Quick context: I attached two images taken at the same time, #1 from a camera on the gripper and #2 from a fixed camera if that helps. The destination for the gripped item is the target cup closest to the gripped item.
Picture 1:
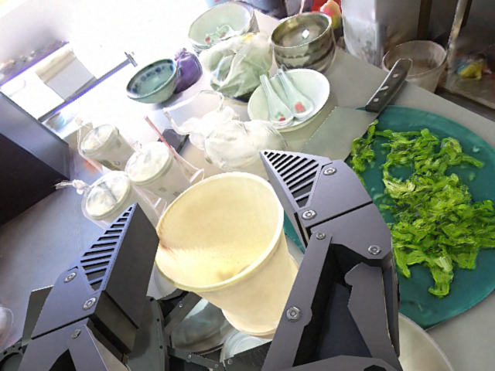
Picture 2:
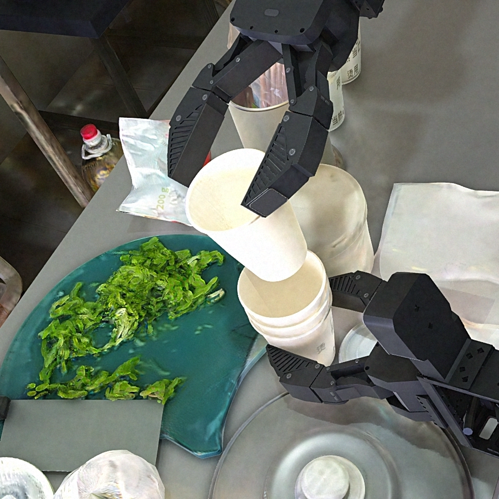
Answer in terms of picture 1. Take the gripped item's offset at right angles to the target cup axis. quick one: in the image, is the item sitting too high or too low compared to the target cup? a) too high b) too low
b
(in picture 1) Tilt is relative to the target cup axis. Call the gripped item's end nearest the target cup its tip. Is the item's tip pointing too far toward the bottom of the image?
Yes
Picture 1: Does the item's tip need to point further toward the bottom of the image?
No
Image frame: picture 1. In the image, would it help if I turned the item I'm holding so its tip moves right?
Yes
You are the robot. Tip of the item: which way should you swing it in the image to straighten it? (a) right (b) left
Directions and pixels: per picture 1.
a
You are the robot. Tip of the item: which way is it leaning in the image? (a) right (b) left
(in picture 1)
b
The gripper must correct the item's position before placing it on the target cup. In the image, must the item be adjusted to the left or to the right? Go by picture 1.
To the left
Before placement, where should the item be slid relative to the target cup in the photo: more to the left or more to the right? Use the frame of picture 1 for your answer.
It should be slid more to the left.
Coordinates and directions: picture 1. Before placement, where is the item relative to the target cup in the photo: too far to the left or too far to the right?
It's too far to the right.
